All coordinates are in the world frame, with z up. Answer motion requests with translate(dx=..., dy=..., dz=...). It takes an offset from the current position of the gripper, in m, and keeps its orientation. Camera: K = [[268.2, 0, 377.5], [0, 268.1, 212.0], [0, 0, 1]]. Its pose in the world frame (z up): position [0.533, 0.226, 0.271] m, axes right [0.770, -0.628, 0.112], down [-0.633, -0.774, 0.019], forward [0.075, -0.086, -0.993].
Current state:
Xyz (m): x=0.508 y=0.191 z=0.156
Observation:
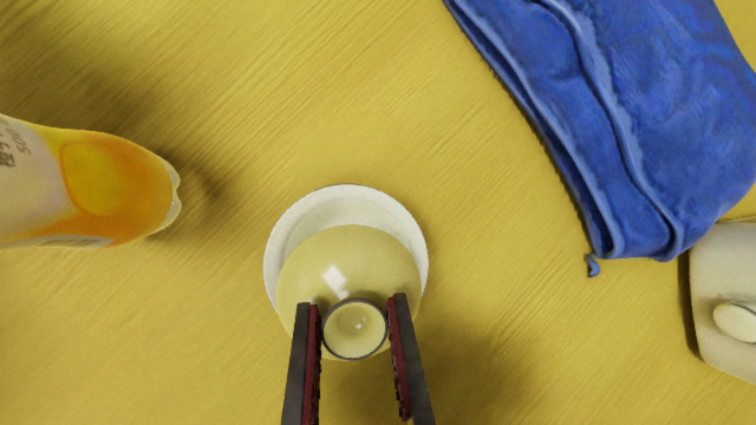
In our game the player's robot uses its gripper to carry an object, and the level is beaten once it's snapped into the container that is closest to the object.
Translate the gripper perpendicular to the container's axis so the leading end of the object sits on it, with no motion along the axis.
translate(dx=0.007, dy=0.011, dz=0.000)
